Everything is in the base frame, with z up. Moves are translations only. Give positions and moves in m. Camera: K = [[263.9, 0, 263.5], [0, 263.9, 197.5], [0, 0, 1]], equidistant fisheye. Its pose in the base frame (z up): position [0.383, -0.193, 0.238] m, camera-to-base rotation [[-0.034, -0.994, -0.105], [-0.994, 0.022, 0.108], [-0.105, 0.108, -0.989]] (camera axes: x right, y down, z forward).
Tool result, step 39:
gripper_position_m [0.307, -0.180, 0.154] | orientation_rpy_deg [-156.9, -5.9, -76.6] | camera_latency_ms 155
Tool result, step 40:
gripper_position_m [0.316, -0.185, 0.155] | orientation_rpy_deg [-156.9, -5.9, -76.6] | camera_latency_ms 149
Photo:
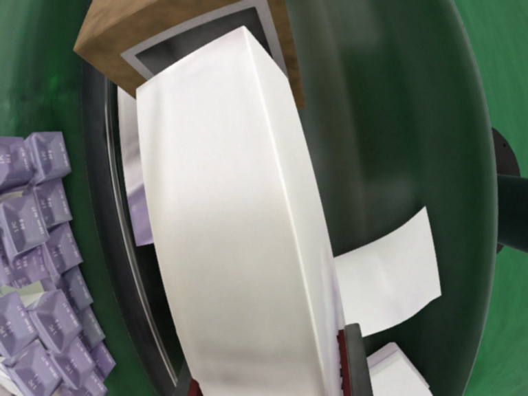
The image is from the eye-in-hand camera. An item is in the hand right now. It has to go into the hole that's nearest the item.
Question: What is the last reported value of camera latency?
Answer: 149 ms
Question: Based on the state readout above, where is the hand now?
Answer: [0.316, -0.185, 0.155]
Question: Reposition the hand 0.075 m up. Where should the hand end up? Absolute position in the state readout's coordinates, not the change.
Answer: [0.316, -0.185, 0.230]
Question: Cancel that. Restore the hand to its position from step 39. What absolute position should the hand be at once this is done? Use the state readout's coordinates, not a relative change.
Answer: [0.307, -0.180, 0.154]
